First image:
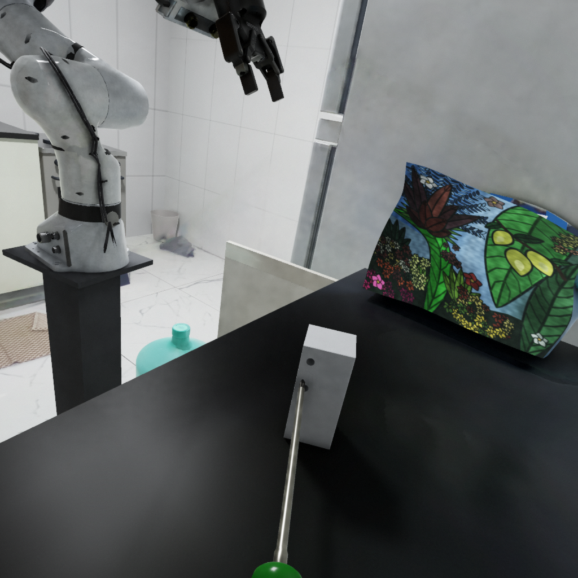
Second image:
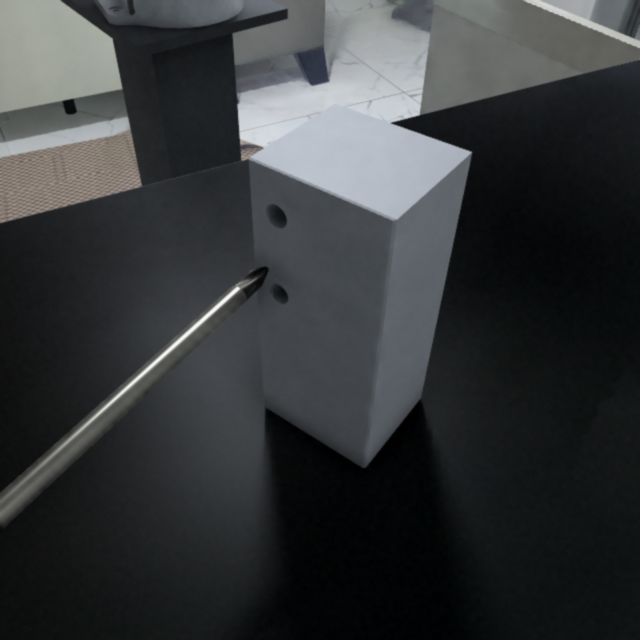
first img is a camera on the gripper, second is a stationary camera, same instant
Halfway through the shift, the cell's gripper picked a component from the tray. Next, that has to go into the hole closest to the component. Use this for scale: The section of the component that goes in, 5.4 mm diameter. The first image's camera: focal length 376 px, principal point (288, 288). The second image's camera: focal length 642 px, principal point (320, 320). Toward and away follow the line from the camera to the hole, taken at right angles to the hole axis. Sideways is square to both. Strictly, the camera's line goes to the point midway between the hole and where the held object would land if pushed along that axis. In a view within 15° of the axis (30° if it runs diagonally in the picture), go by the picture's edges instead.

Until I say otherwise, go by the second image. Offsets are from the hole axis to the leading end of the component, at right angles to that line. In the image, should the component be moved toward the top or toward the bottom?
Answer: Bottom
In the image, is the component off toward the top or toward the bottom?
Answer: Top
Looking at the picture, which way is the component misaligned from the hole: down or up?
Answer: Up
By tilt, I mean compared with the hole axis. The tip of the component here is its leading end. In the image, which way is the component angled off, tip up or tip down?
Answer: Tip up
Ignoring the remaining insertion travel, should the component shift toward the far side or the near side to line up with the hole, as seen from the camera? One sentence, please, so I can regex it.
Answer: It should shift toward the far side.
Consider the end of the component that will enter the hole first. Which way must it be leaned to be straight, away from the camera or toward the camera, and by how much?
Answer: Toward the camera, 3°
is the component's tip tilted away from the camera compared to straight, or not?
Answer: yes
